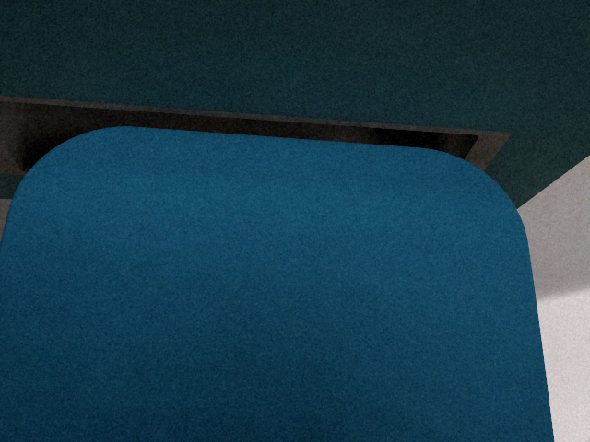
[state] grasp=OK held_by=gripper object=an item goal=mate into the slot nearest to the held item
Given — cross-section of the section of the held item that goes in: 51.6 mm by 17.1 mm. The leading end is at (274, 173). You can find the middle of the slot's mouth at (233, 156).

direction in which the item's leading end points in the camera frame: [0.03, -0.90, 0.44]
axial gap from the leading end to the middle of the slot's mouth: 2.7 mm
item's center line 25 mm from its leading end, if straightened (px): (262, 404)
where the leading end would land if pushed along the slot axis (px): (275, 151)
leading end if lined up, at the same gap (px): (232, 177)
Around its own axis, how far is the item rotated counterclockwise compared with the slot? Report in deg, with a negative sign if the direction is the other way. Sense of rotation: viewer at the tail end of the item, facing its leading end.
0.1
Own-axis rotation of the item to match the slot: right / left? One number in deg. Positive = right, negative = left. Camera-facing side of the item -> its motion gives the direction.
0.1
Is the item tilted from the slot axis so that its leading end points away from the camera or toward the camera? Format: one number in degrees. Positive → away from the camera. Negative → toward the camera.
9.2
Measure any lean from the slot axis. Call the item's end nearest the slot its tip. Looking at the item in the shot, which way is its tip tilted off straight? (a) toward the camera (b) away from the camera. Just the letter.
b
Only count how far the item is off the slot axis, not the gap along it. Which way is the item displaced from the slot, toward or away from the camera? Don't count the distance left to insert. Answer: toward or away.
toward
